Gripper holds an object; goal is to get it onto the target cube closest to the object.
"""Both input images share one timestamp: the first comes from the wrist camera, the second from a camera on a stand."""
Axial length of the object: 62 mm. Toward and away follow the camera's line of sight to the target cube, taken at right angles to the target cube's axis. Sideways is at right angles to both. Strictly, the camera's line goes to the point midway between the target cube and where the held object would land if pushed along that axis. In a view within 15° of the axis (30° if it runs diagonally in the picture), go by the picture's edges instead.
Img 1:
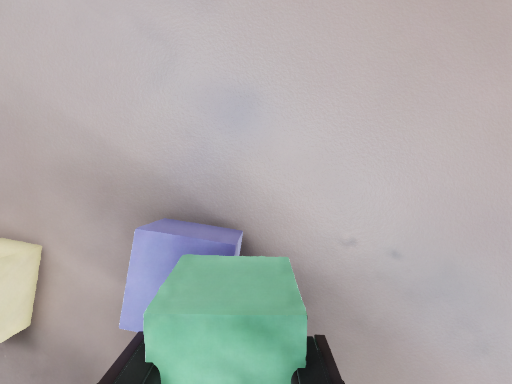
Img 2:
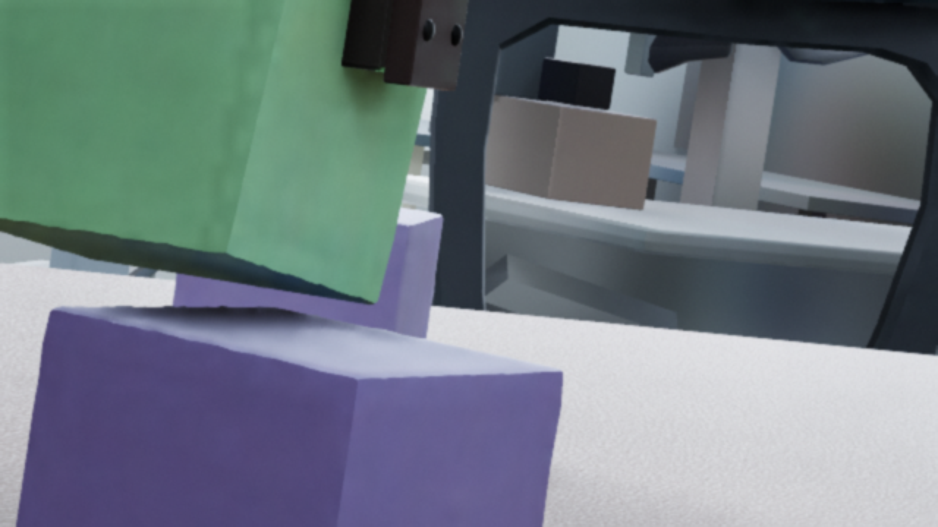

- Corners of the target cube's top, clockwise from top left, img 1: (134, 226), (237, 244), (219, 348), (117, 329)
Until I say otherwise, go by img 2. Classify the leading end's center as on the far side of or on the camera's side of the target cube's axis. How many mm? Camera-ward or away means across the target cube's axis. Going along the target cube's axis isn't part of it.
22.0 mm to the far side
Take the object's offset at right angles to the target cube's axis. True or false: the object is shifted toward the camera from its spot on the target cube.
False
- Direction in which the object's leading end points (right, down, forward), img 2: [-0.19, 0.98, -0.08]
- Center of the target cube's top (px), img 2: (311, 336)
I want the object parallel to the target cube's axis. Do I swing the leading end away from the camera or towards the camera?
Away
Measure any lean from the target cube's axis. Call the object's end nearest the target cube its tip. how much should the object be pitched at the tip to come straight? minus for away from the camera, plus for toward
-8°
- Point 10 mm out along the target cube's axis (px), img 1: (172, 293)
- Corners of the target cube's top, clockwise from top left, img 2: (44, 303), (272, 305), (568, 368), (358, 373)
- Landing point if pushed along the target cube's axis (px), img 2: (147, 299)
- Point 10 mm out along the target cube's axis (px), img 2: (320, 274)
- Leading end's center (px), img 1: (235, 305)
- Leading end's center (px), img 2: (153, 259)
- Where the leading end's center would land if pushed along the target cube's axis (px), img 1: (236, 301)
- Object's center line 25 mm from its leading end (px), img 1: (232, 331)
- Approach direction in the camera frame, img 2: [-0.15, 0.99, 0.07]
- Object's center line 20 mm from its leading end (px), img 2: (176, 140)
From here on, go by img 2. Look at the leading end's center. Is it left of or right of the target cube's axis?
Left
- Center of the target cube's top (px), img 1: (176, 287)
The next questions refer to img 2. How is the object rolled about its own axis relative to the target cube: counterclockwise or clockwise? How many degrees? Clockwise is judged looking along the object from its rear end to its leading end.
9° counterclockwise
